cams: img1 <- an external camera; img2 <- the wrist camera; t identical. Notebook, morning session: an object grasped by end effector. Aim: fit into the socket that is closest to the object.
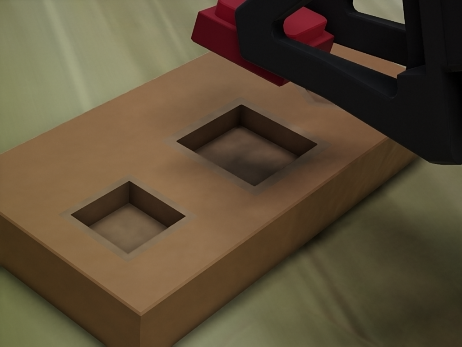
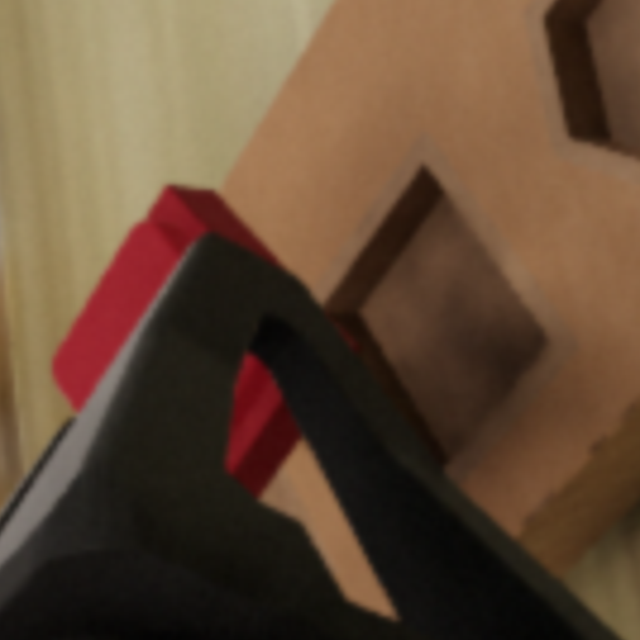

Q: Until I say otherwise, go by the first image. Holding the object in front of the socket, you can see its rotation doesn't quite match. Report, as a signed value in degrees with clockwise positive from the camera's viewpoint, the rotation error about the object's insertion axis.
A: -9 degrees
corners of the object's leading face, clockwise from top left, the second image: [216, 188], [366, 350], [232, 543], [103, 370]

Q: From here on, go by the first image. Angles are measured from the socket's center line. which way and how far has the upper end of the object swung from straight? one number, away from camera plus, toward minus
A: +6°
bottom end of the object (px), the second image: [224, 361]
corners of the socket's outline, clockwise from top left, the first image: [175, 141], [241, 104], [318, 144], [254, 186]
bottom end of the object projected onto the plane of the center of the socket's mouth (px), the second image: [425, 347]
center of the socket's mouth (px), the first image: [247, 142]

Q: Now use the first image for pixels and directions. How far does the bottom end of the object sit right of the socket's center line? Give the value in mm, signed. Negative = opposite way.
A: 0.8
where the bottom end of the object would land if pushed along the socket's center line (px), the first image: [249, 148]
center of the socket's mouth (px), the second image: [423, 326]
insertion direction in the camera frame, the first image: [-0.08, 0.80, 0.59]
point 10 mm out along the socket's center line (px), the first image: [250, 117]
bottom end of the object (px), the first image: [259, 52]

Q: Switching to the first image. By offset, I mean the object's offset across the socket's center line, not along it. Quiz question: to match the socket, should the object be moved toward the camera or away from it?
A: Away from it

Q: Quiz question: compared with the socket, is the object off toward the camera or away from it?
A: Toward it

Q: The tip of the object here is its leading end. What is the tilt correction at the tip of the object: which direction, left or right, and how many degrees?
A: Right, 11°
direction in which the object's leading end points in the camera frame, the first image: [-0.28, 0.82, 0.50]
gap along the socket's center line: 35.3 mm

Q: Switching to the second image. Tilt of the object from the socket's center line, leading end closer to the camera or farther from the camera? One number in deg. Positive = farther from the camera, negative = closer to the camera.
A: 12

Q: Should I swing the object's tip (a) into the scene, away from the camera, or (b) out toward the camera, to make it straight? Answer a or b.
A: b

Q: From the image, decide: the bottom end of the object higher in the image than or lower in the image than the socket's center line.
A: lower

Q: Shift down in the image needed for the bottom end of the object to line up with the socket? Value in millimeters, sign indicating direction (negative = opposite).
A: -3.0
